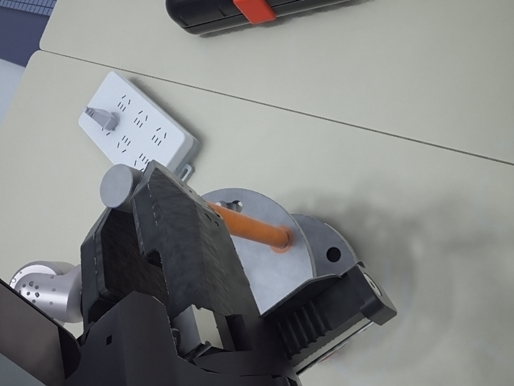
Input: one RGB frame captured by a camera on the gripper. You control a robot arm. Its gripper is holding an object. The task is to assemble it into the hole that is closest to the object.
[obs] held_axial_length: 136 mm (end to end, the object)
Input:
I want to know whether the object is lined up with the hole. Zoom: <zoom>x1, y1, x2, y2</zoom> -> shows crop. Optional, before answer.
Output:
<zoom>230, 190, 330, 290</zoom>
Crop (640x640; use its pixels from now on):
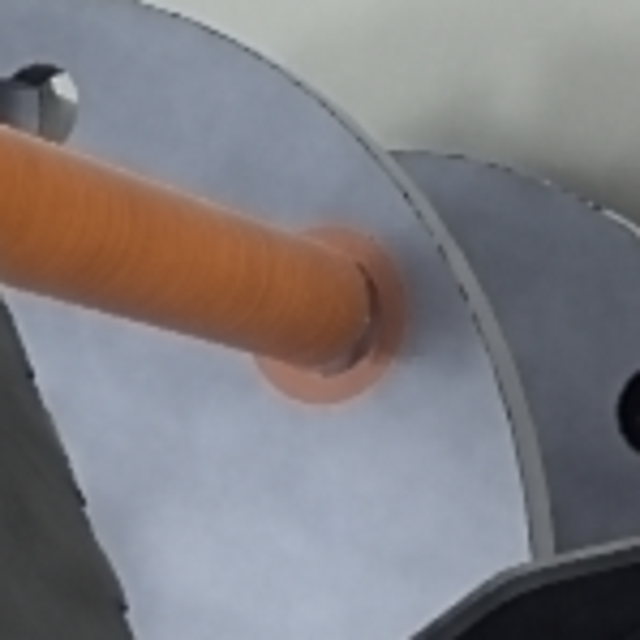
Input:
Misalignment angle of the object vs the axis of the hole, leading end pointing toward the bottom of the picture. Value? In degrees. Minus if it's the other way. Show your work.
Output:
Leading end at [329, 311]
50 mm back along its center line: [67, 227]
If it were straight, that would be at [64, 234]
The difference has a component of 7.6 px toward the top of the picture
At about 12.24 px/mm, that's 7.6 / 12.24 = 0.6 mm
Its back end leans asin(0.6 / 50) = 1° that way, so its leading end points toward the bottom of the picture
Answer: 1
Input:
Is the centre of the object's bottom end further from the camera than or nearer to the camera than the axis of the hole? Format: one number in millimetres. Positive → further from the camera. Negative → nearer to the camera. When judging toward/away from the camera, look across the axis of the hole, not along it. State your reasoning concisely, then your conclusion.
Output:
Leading end at [329, 311], hole at [324, 314]
Gap along the axis ≈ 4.7 mm
Pushed straight in, it lands at [349, 317]
Its miss has a component of 25.4 px nearer to the camera
Scale that way ≈ 8.99 px/mm
Offset = 25.4 / 8.99 = 2.8 mm
Answer: -2.8
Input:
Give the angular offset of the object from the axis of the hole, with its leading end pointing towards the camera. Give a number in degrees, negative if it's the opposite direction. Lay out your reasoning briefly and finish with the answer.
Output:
If it were straight, the object would be seen about 27° from end-on
It's seen about 27° from end-on
Its back end leans 27 - 27 = 0°
Answer: 0
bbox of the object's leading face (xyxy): [284, 261, 374, 361]
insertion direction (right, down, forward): [0.48, 0.22, 0.85]
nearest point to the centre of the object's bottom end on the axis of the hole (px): [303, 308]
